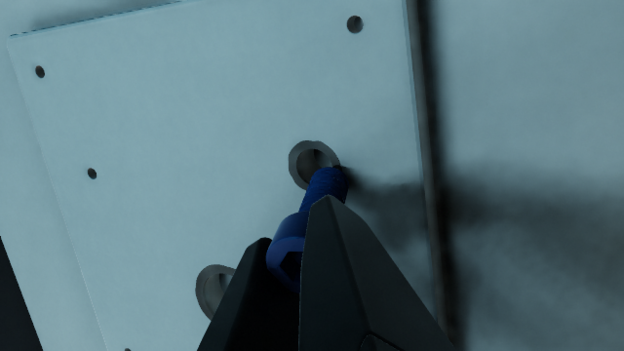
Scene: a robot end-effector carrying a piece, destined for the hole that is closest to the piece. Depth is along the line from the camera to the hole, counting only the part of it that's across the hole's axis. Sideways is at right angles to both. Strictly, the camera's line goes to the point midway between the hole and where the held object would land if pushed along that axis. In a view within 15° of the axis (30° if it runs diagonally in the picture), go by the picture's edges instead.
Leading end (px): [330, 182]
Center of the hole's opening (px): [314, 167]
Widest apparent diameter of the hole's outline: 40 px
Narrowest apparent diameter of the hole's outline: 34 px
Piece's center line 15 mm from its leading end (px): [316, 221]
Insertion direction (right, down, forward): [0.40, -0.34, 0.85]
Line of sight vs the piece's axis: 31.9 deg
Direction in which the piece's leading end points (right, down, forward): [0.21, -0.48, 0.85]
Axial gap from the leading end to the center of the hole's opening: 2.0 mm
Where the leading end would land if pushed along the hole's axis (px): [333, 179]

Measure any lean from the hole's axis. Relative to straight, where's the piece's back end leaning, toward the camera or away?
It's leaning toward the camera.

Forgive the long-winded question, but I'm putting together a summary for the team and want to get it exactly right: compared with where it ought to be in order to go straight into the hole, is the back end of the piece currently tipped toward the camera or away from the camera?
Toward

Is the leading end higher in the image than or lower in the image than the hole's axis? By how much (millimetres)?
Lower, 4.8 mm

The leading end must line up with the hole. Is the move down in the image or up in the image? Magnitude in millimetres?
Up, 4.8 mm

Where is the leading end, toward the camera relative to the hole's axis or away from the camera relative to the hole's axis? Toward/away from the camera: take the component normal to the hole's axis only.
Toward

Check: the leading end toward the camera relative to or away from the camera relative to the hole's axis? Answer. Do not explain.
Toward
